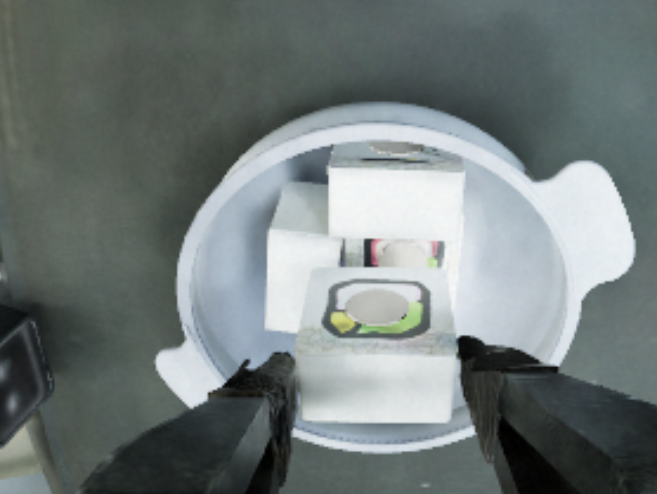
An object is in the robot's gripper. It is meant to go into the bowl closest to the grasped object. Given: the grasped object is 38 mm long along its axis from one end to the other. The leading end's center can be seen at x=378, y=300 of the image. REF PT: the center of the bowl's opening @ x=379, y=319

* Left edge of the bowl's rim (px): x=193, y=315
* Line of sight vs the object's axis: 34 deg
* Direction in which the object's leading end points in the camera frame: [0.04, -0.56, 0.83]
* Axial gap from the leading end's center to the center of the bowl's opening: 2 mm
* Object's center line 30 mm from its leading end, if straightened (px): x=377, y=370
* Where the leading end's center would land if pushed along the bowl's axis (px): x=378, y=296
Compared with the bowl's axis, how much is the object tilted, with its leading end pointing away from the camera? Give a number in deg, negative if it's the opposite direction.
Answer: 1
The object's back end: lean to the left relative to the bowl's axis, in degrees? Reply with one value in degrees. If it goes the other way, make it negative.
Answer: 0
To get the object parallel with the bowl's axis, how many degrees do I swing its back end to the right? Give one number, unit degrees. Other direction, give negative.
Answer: 0
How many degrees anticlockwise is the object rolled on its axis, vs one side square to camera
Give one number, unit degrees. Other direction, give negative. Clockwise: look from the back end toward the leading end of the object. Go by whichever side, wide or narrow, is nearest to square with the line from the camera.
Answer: 2
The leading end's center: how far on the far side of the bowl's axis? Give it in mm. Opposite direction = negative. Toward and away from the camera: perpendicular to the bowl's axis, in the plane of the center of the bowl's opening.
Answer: -8
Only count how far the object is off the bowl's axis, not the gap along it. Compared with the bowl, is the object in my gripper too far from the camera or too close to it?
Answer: It's too close to the camera.
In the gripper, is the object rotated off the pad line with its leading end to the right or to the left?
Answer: Right
